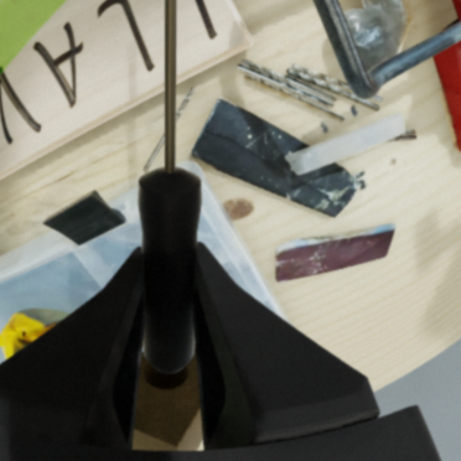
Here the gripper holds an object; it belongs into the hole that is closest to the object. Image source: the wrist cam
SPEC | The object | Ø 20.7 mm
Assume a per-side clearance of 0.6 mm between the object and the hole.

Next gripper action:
Tilt the object's tail end 5 deg away from the camera, pivoting on its leading end. Move the object 1.4 mm left and 11.1 mm away from the camera. Then slide it straight in.
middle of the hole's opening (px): (166, 372)
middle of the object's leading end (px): (168, 361)
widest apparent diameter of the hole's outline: 45 px
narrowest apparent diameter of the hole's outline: 33 px
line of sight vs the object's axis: 34 deg
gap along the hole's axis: 22.8 mm
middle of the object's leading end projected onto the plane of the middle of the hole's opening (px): (169, 389)
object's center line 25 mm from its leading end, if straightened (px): (167, 321)
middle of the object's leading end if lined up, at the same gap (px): (164, 343)
